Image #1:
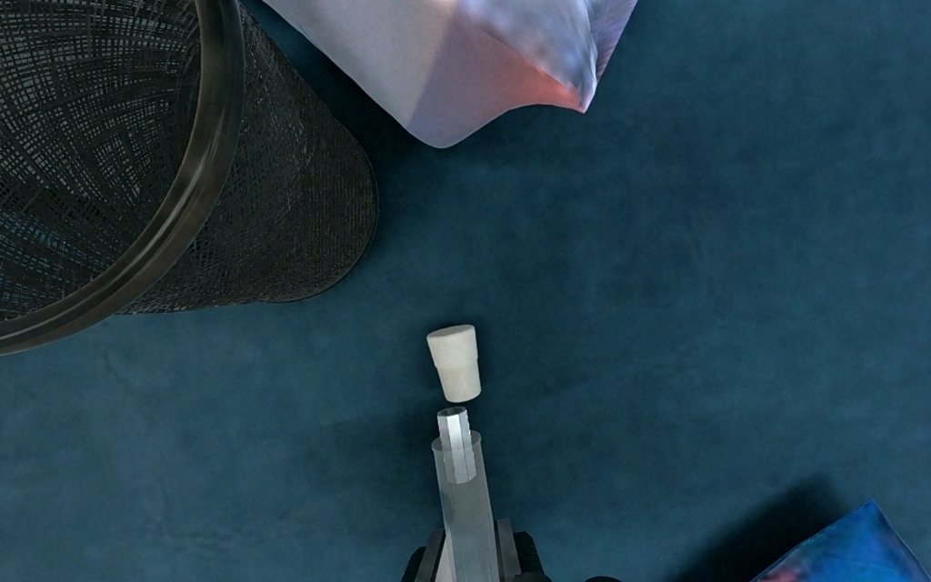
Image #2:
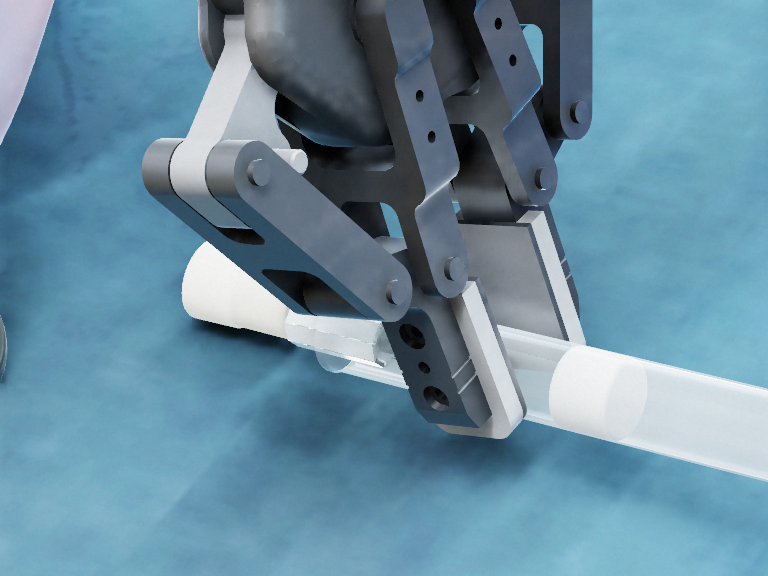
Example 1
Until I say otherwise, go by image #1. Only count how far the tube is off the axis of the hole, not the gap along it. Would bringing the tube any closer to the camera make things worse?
Yes
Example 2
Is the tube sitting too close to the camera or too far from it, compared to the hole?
Too close
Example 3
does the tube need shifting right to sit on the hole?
yes
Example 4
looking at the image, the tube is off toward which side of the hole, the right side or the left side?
the left side
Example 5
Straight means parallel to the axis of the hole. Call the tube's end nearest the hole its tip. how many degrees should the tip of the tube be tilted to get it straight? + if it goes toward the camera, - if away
+8°
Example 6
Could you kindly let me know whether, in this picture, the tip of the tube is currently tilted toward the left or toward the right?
The tip is tilted toward the right.
